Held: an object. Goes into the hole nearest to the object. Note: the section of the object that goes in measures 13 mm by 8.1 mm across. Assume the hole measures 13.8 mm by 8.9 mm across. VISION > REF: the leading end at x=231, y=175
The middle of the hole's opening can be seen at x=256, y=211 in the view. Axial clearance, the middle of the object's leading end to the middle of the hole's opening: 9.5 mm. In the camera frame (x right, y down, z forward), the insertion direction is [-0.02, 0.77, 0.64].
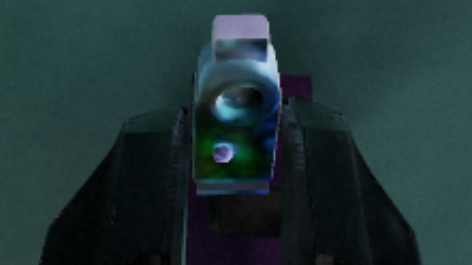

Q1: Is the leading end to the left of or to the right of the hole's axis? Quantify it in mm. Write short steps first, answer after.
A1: Leading end at x=231, y=175, hole at x=256, y=211
Gap along the axis ≈ 9.5 mm
Pushed straight in, it lands at x=229, y=211
Its miss has a component of 27.2 px to the left
Scale that way ≈ 5.86 px/mm
Offset = 27.2 / 5.86 = 4.6 mm
Answer: 4.6 mm left

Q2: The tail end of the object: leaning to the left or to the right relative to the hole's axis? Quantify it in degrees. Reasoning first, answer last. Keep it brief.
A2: Leading end at x=231, y=175
30 mm back along its center line: x=241, y=46
If it were straight, that would be at x=237, y=44
The difference has a component of 4.0 px to the right
At about 6.85 px/mm, that's 4.0 / 6.85 = 0.6 mm
Its tail end leans asin(0.6 / 30) = 1° that way, so its leading end points to the left
Answer: 1 deg right

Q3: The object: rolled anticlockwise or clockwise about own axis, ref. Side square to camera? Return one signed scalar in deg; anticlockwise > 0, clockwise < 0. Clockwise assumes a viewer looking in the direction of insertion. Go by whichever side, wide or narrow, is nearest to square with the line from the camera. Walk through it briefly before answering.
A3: Across its leading end, its midline runs from x=193, y=175 to x=268, y=174
Square to the camera, that would run from x=193, y=172 to x=268, y=178
So it's rolled about 7° anticlockwise
Answer: 7
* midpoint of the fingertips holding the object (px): x=236, y=116
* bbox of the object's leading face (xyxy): [192, 155, 270, 195]
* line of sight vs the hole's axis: 37 deg
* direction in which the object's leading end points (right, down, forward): [-0.04, 0.76, 0.65]
